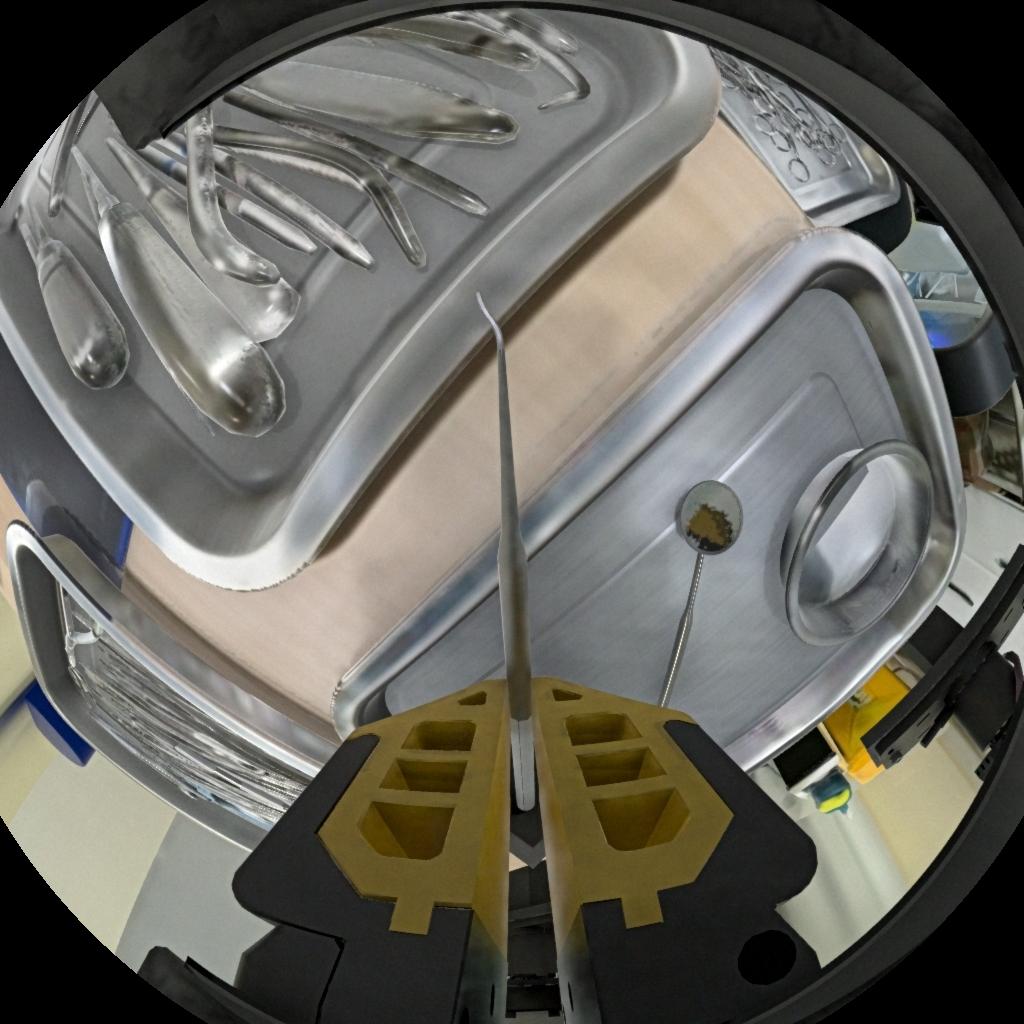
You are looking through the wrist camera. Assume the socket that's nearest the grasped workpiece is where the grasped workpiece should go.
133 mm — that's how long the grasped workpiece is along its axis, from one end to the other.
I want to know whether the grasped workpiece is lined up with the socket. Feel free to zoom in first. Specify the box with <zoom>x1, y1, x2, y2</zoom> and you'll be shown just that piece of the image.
<zoom>480, 730, 590, 840</zoom>
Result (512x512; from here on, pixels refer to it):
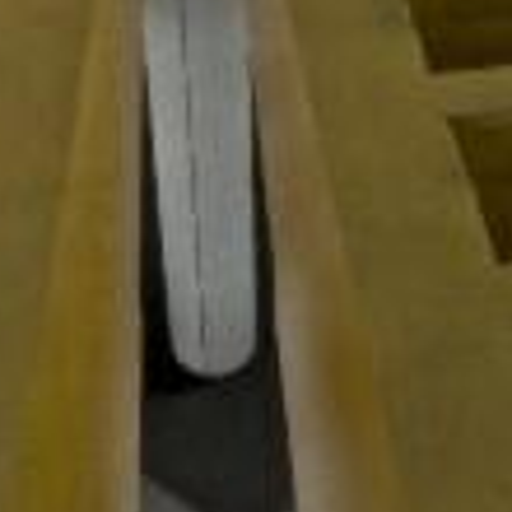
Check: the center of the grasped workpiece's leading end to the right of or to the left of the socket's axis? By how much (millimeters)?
Right, 3 mm
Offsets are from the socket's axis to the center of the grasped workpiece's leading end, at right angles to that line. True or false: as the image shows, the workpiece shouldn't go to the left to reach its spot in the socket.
False
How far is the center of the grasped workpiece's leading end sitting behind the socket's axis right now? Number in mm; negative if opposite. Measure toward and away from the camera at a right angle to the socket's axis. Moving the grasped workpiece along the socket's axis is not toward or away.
-2
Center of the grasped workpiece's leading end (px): [213, 345]
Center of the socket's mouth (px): [166, 329]
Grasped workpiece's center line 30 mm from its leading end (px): [200, 114]
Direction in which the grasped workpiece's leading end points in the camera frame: [0.05, 0.92, 0.38]
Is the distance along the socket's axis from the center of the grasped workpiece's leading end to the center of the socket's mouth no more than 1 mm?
Yes
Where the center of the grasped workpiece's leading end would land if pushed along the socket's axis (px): [214, 348]
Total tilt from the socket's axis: 1°
